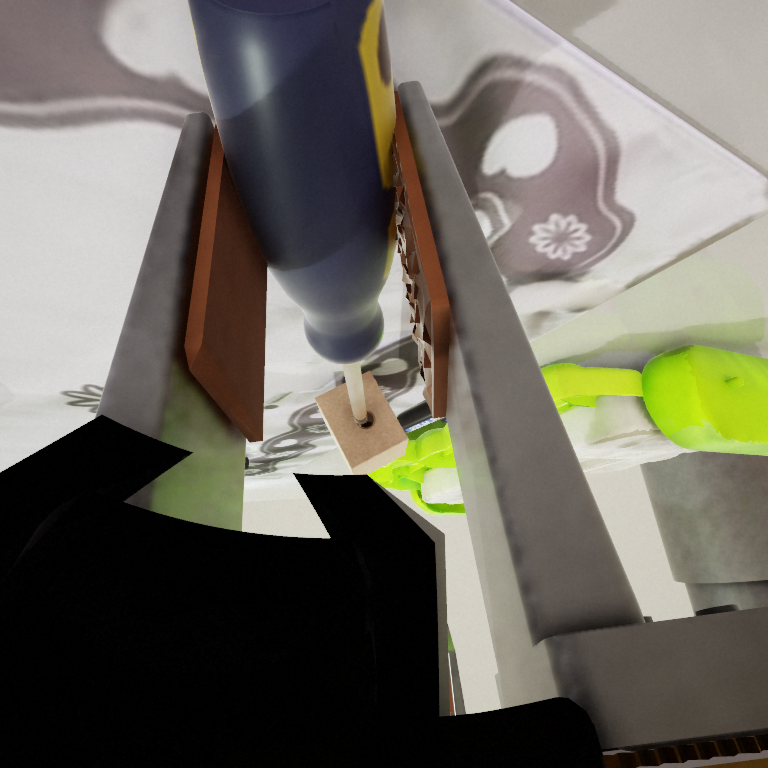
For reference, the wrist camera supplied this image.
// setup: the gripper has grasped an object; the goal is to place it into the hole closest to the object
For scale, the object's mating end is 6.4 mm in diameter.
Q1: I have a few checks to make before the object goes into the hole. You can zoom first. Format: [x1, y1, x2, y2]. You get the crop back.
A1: [320, 380, 420, 480]
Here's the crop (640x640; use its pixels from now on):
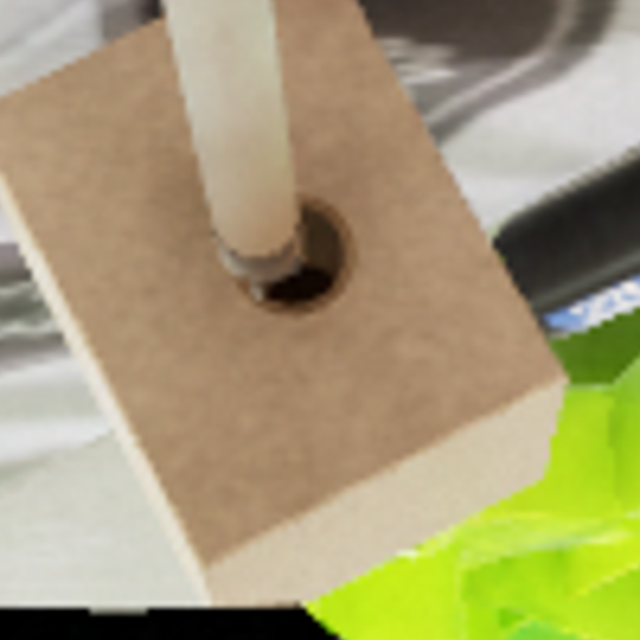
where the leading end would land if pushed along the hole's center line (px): (266, 279)
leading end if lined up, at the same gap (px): (292, 252)
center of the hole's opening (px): (293, 254)
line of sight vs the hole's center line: 15°
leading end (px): (266, 276)
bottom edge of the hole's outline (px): (292, 305)
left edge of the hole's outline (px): (240, 254)

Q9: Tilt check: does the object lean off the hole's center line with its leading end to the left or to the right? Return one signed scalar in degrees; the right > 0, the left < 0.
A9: 1
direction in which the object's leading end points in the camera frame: [0.00, 0.33, 0.95]

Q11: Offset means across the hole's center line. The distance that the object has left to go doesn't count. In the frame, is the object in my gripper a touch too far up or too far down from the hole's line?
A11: down

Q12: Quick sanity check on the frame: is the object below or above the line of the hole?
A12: Below
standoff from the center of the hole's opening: 0.7 mm
